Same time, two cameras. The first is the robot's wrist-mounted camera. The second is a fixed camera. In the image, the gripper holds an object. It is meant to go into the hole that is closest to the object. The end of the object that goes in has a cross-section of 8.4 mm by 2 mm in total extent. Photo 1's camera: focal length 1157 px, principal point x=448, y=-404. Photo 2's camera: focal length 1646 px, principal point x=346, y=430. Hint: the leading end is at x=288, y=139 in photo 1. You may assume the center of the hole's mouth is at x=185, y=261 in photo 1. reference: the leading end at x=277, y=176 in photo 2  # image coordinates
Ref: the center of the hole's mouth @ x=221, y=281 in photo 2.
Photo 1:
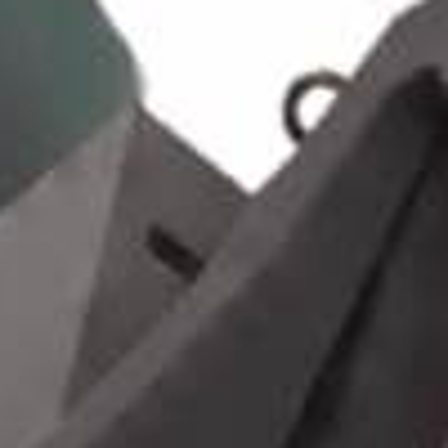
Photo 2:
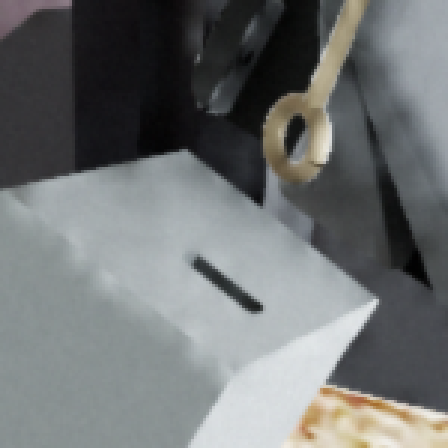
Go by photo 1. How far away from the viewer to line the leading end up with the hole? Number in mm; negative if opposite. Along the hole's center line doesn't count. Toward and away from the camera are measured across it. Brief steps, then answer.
Photo 1: leading end at x=288, y=139, hole at x=185, y=261
Photo 2: leading end at x=277, y=176, hole at x=221, y=281
Let g be the gap along the axis, d the offset away from photo 1's camera, and s the offset downward in photo 1
s ≈ -2.8 mm
In photo 1 it looks 13.3 mm out along the axis: 0.82 g + 0.57 d + 0.01 s = 13.3
In photo 2 it looks 11.0 mm out along the axis: 0.92 g - 0.26 d + 0.28 s = 11.0
Solving: g = 13.8 mm, d = 3.5 mm
=> -3.5
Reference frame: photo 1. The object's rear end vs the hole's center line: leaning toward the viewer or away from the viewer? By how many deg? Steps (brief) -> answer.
Leading end at x=288, y=139
10 mm back along its center line: x=367, y=74
If it were straight, that would be at x=363, y=77
The difference has a component of 5.8 px away from the viewer
At about 4.4 px/mm, that's 5.8 / 4.4 = 1.3 mm
Its rear end leans asin(1.3 / 10) = 7° that way, so its leading end points toward the viewer
=> away, 7 deg
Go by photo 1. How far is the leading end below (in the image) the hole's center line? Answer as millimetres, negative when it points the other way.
-2.8
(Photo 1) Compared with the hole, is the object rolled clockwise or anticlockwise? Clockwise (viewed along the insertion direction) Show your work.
Across its leading end, its midline runs from x=269, y=112 to x=307, y=166
Matched to the hole, that would run from x=267, y=118 to x=308, y=159
So it's rolled about 25° clockwise
=> clockwise
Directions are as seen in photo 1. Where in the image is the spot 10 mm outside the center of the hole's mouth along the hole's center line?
x=261, y=200
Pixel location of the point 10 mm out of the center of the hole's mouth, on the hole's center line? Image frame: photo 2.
x=272, y=199
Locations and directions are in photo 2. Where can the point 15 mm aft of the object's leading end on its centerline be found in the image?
x=345, y=34
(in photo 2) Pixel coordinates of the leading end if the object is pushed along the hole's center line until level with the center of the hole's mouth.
x=206, y=293
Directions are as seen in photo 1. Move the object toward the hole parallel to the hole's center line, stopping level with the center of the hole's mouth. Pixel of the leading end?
x=187, y=222
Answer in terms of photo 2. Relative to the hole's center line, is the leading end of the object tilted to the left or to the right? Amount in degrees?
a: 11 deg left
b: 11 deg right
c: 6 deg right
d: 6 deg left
c
